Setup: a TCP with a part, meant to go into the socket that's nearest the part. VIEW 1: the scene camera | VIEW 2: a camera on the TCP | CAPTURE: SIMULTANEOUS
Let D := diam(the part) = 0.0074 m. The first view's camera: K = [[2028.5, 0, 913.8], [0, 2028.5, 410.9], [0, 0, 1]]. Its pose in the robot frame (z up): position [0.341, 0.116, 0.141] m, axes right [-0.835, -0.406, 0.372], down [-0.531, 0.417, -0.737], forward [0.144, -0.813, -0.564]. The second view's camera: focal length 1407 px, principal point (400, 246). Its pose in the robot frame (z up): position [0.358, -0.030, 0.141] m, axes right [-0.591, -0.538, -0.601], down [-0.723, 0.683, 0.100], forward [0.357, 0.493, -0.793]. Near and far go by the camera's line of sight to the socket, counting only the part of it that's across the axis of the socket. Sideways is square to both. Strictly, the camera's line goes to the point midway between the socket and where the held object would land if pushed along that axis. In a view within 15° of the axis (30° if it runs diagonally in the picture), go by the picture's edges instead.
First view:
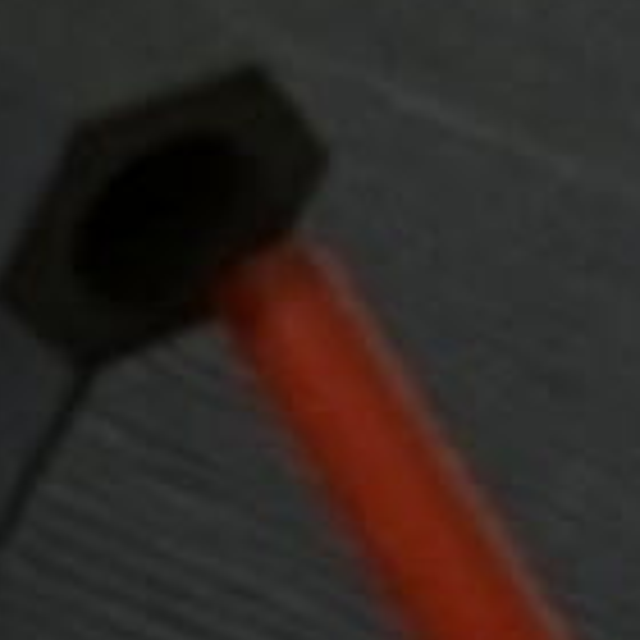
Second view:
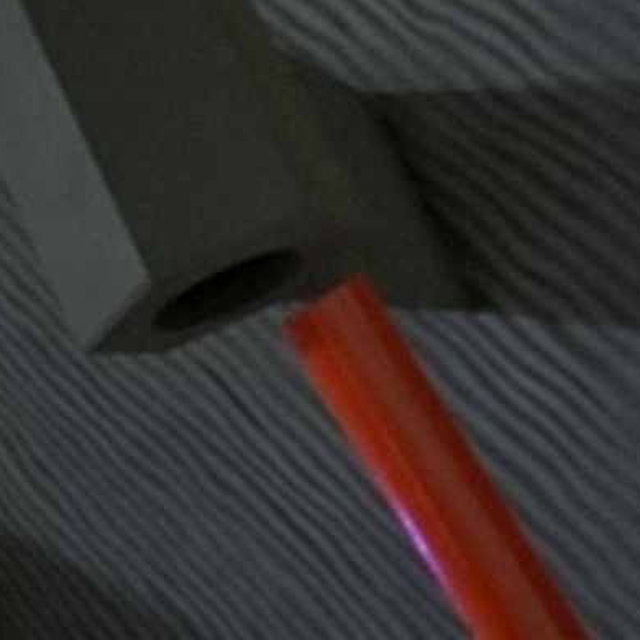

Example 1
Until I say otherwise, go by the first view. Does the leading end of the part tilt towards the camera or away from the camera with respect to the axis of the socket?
Towards
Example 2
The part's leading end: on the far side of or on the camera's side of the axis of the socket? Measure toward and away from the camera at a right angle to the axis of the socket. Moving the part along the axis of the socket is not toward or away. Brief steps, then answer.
The first view: leading end at (269, 282), socket at (171, 223)
The second view: leading end at (319, 298), socket at (230, 290)
Let g be the gap along the axis, d the offset away from the first view's camera, and s the offset downward in the first view
s ≈ -1.6 mm
In the first view it looks 6.4 mm out along the axis: 0.79 g + 0.61 d = 6.4
In the second view it looks 5.7 mm across the axis (right is positive): 1.0 d - 0.09 s = 5.7
Solving: g = 3.8 mm, d = 5.6 mm
Final answer: Far side
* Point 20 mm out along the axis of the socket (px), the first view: (384, 433)
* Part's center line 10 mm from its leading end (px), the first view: (349, 412)
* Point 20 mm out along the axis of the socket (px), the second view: (347, 533)
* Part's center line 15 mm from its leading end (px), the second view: (426, 469)
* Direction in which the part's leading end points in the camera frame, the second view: [-0.53, -0.85, -0.01]
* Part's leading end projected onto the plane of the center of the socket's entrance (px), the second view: (297, 254)
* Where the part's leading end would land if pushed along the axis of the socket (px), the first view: (232, 245)
